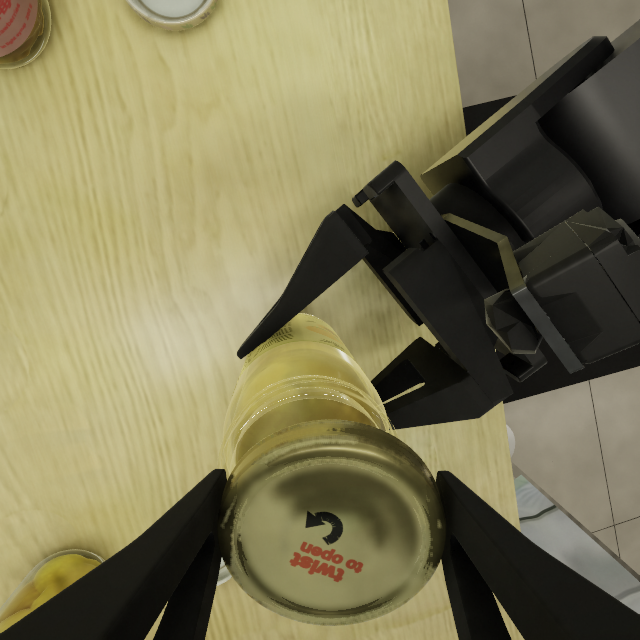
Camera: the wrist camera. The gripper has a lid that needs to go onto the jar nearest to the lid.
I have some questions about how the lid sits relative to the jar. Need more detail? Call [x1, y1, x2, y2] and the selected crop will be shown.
[170, 290, 520, 640]
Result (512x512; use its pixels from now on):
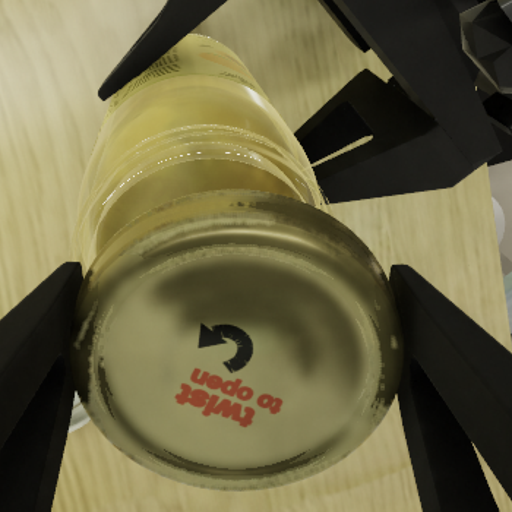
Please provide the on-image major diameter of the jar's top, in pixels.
274
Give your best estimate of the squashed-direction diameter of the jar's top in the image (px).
250
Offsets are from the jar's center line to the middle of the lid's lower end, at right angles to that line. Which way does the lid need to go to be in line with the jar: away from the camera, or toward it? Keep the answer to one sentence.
It needs to go toward the camera.
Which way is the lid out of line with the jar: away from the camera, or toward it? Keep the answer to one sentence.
It is out of line away from the camera.
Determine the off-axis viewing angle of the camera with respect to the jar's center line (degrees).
31
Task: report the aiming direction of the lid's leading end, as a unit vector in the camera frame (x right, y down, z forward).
[0.01, -0.26, 0.96]
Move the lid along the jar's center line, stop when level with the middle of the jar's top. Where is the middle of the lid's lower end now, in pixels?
[230, 306]
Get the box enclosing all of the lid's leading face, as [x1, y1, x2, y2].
[75, 187, 395, 454]
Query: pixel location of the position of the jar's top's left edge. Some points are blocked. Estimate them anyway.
[71, 303]
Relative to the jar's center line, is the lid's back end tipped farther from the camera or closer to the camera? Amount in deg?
6° farther
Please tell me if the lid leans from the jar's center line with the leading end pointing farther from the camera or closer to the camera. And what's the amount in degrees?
6° closer
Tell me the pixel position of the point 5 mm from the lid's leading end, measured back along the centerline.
[235, 352]
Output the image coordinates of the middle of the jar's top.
[209, 277]
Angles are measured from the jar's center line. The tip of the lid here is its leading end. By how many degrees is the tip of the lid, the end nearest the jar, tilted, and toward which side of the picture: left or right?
7° to the right
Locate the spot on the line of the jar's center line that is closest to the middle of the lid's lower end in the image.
[212, 299]
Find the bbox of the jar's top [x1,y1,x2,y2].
[70, 146, 341, 397]
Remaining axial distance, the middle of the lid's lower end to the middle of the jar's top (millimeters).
7.0 mm
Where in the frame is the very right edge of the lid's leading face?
[395, 313]
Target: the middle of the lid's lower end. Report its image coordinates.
[235, 330]
